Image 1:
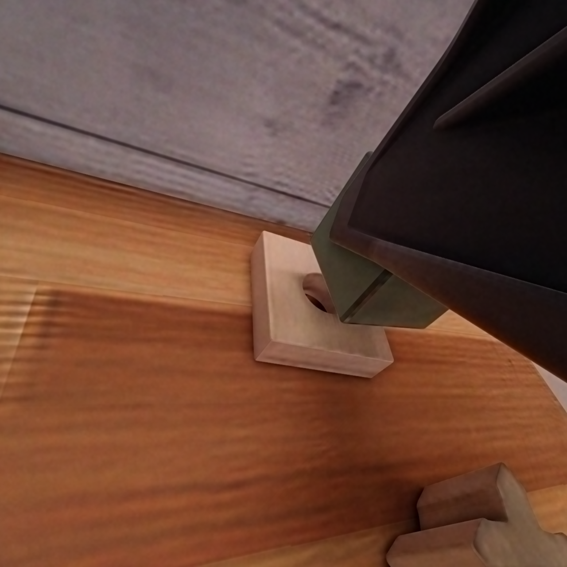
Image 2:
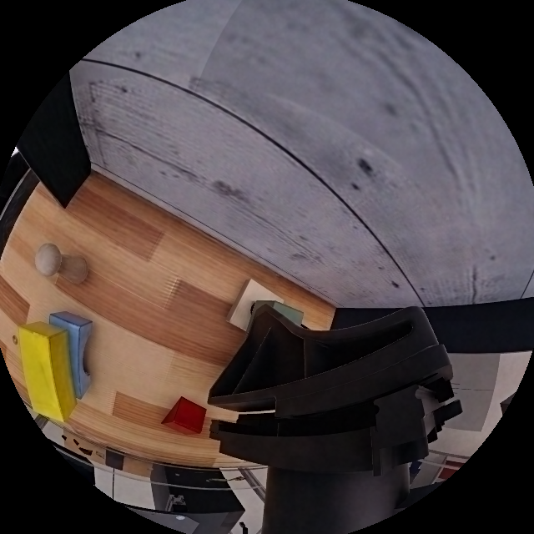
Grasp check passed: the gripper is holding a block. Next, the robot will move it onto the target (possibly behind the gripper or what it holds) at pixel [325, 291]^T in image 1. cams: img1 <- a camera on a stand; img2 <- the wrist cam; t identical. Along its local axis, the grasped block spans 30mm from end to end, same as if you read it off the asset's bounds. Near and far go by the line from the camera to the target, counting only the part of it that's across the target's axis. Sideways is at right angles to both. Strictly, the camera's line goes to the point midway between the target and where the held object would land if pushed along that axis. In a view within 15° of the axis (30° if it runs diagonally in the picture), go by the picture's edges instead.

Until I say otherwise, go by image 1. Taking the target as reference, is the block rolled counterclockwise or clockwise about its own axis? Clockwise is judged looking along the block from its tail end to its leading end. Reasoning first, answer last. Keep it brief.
Across its leading end, its midline runs from (347, 248) to (385, 328)
Matched to the target, that would run from (352, 249) to (379, 328)
So it's rolled about 8° counterclockwise
Final answer: counterclockwise

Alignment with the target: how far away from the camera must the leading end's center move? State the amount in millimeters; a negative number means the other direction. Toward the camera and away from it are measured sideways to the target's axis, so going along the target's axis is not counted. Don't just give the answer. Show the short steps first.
Image 1: leading end at (364, 284), target at (325, 291)
Image 2: leading end at (264, 321), target at (259, 310)
Let g be the gap along the axis, d the offset away from image 1's camera, and s the offset to the right in image 1
s ≈ 7.1 mm
In image 1 it looks 8.5 mm out along the axis: 0.79 g + 0.61 d - 0.02 s = 8.5
In image 2 it looks 8.8 mm across the axis (down is positive): -0.5 d + 0.87 s = 8.8
Solving: g = 15.0 mm, d = -5.2 mm
Final answer: 5.2

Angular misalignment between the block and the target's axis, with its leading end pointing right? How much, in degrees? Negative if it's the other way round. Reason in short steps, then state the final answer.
Leading end at (364, 284)
10 mm back along its center line: (386, 260)
If it were straight, that would be at (387, 261)
The difference has a component of 0.6 px left
At about 3.89 px/mm, that's 0.6 / 3.89 = 0.2 mm
Its tail end leans asin(0.2 / 10) = 1° that way, so its leading end points right
Final answer: 1

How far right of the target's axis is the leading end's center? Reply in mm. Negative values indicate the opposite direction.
7.1
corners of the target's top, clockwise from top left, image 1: (262, 229), (362, 260), (396, 361), (271, 339)
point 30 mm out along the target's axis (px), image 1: (384, 224)
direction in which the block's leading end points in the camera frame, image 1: [-0.43, 0.63, 0.65]
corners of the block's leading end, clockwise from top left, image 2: (255, 299), (283, 310), (273, 341), (244, 333)
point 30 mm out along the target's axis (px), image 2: (277, 313)
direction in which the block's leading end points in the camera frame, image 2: [-0.51, 0.14, 0.85]
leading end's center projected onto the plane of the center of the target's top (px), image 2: (256, 319)
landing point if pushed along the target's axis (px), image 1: (335, 314)

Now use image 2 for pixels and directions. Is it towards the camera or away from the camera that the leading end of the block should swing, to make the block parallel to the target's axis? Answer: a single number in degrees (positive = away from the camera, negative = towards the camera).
0

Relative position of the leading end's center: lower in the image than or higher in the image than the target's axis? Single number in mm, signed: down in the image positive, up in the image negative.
8.8
